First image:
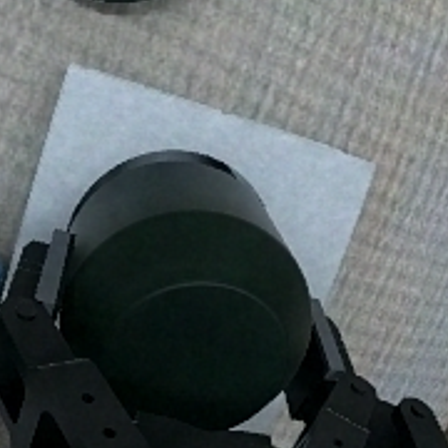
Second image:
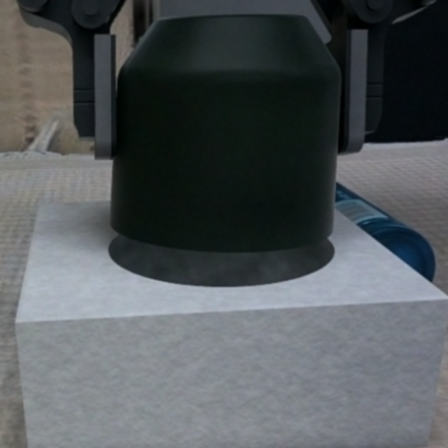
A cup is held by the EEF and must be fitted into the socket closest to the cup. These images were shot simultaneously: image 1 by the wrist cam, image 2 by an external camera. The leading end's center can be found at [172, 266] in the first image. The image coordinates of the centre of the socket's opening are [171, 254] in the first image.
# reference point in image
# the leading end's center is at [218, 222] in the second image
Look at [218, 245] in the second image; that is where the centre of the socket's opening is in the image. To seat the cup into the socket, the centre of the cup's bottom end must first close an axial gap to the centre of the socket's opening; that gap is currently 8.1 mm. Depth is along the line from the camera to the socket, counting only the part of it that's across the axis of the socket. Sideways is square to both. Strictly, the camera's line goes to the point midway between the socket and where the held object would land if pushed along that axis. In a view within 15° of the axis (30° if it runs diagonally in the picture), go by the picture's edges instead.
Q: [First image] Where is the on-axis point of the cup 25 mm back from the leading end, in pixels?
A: [179, 296]
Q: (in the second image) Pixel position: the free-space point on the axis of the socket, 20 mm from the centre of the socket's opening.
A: [219, 189]
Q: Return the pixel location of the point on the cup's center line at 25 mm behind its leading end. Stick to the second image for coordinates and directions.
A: [222, 149]
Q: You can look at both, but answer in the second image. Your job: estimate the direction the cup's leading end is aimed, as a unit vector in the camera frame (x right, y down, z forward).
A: [0.01, 0.94, 0.34]
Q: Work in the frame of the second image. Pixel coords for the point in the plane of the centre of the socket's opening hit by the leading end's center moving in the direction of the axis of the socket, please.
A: [217, 244]
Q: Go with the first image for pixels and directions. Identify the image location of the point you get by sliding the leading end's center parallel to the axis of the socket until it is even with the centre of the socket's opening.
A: [169, 258]
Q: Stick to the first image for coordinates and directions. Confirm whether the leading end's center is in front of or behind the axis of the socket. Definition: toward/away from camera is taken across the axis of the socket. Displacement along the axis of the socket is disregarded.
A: Behind
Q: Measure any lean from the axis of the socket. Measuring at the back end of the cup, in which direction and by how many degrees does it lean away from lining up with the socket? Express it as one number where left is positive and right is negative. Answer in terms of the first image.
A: +4°
